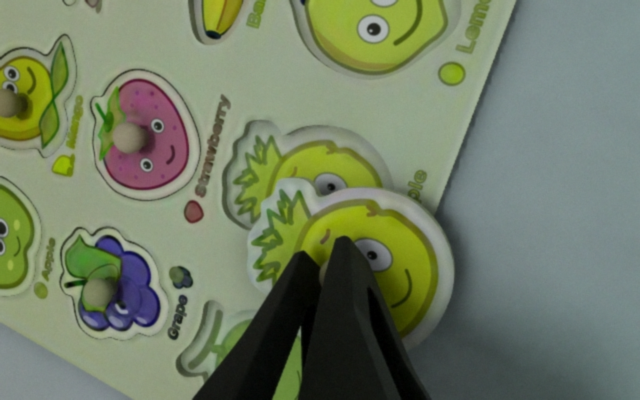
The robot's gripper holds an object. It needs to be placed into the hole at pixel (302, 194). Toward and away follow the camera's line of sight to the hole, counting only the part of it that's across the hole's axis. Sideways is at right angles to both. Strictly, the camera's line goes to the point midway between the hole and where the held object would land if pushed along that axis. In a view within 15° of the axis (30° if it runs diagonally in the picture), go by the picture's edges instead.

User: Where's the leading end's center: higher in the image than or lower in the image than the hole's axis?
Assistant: lower

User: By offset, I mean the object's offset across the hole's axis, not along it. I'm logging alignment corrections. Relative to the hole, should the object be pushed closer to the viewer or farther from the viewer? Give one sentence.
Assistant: It should be pushed farther from the viewer.

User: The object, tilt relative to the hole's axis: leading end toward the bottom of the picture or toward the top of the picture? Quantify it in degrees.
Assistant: 0°

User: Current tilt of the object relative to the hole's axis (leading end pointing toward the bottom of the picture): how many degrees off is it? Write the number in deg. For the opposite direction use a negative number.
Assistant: 0
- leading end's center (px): [345, 262]
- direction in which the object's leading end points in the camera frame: [0.33, -0.14, 0.94]
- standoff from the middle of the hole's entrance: 18.7 mm
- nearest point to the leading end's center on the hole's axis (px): [281, 201]
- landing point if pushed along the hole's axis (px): [360, 248]
